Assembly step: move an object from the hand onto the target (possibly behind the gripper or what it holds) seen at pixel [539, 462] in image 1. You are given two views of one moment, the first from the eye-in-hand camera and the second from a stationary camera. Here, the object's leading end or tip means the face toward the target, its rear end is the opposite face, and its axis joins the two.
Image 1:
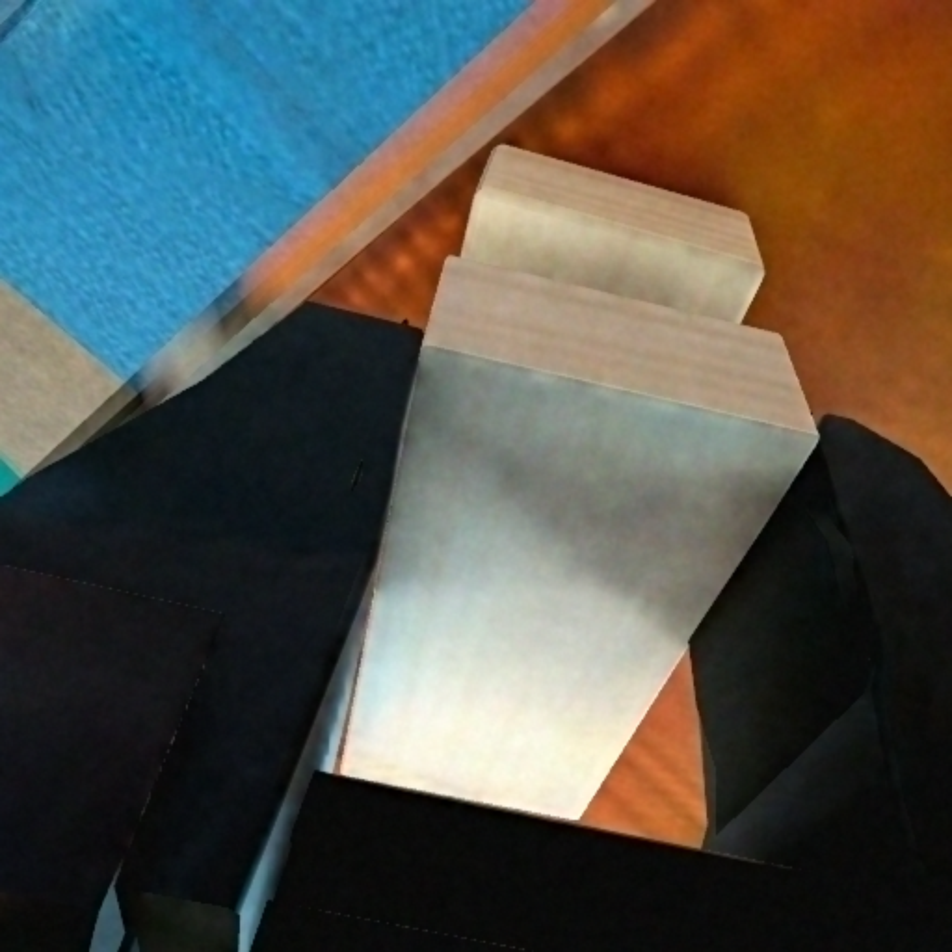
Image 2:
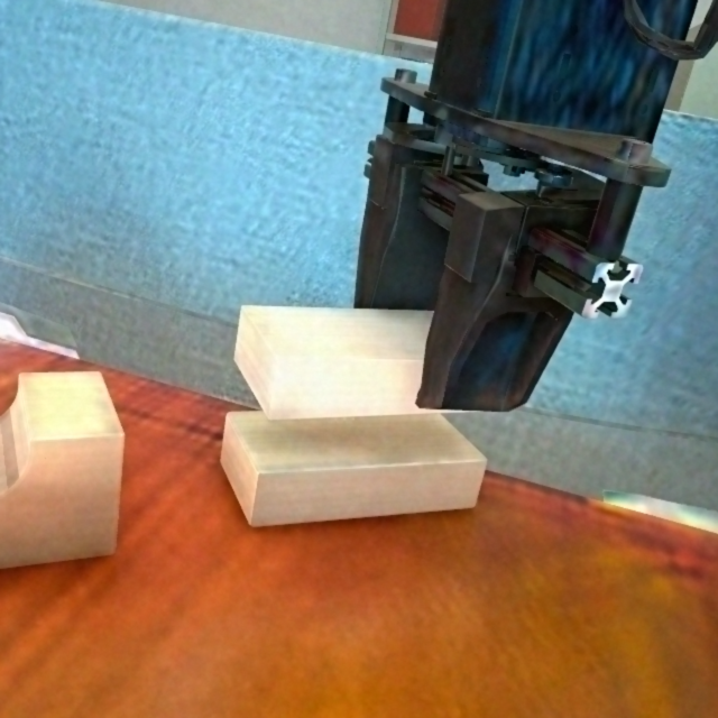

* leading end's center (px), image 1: (528, 540)
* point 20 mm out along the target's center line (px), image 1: (522, 582)
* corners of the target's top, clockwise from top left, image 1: (472, 183), (773, 267), (582, 646), (381, 593)
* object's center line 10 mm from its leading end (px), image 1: (523, 611)
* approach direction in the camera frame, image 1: [0.14, -0.63, 0.77]
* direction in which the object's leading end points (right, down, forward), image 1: [0.09, -0.65, 0.76]
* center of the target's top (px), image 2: (358, 435)
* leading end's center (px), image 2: (368, 385)
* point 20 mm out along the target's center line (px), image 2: (373, 362)
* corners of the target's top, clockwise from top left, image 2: (224, 410), (434, 406), (491, 460), (257, 473)
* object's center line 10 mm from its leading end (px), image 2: (376, 349)
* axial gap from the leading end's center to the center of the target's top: 13.8 mm
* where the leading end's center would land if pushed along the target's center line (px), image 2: (358, 434)
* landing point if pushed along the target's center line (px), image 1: (538, 462)
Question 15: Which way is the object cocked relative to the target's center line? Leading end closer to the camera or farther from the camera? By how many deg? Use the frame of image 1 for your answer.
closer, 1°
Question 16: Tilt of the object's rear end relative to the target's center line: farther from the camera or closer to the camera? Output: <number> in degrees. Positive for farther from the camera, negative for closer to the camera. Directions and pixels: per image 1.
1
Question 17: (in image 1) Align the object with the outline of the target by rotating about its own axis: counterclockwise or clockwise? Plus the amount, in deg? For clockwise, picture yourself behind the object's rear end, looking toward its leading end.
clockwise, 1°
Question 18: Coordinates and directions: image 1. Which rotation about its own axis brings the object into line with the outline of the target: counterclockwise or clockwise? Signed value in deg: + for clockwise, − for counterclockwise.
1
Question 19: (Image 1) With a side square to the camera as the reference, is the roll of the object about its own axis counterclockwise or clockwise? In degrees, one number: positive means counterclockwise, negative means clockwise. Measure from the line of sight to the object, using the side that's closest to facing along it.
-12
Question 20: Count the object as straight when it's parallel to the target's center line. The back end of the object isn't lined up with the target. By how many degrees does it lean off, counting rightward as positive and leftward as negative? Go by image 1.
+3°
